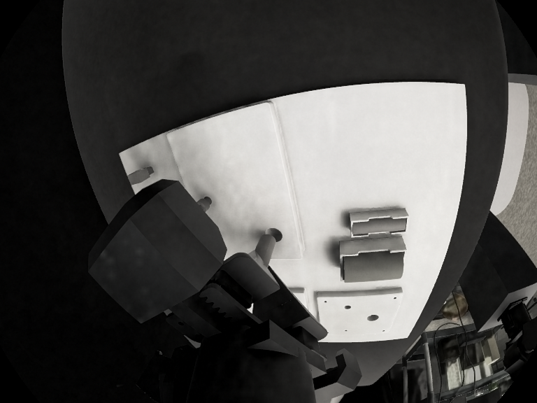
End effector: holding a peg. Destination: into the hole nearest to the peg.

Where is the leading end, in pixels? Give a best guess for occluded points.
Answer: (268, 240)
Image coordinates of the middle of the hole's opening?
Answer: (273, 235)
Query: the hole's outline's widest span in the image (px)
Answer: 17 px
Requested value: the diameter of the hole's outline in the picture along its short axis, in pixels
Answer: 13 px
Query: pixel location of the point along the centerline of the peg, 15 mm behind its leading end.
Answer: (264, 250)
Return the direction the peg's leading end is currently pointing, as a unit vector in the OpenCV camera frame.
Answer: [0.24, -0.48, 0.85]
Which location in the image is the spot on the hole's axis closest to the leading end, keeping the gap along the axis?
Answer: (272, 238)
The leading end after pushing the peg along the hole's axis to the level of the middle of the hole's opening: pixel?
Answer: (269, 237)
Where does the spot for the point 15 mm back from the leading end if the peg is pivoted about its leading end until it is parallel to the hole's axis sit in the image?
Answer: (263, 250)
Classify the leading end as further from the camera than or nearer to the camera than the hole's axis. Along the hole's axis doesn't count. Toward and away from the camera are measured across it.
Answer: further
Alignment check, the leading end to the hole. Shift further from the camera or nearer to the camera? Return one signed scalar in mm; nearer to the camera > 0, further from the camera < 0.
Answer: 5
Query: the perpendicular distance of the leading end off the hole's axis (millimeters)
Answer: 6 mm
